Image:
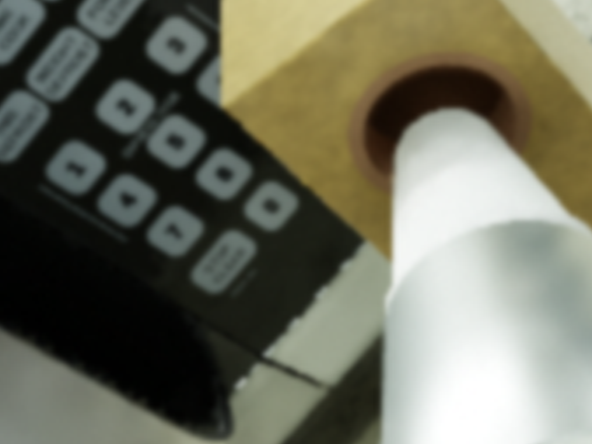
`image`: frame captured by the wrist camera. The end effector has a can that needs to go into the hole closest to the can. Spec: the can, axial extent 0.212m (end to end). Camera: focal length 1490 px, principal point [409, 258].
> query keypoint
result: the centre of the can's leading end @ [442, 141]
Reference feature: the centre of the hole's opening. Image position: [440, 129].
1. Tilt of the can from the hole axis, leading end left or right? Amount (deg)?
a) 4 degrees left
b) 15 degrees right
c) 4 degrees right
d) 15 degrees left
a
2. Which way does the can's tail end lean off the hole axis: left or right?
Right
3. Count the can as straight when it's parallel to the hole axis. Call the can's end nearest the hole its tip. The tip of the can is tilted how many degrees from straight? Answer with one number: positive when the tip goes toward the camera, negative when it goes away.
+4°
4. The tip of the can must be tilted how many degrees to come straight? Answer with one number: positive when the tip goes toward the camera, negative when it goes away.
-4°
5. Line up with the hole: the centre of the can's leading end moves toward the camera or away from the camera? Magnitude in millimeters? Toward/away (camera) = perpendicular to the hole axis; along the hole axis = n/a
0 mm
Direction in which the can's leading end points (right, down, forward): [-0.19, -0.67, 0.72]
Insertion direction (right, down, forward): [-0.10, -0.63, 0.77]
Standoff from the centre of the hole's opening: 3 mm
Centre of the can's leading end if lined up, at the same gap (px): [442, 139]
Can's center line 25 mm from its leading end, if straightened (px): [461, 228]
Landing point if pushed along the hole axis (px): [440, 131]
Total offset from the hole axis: 0 mm
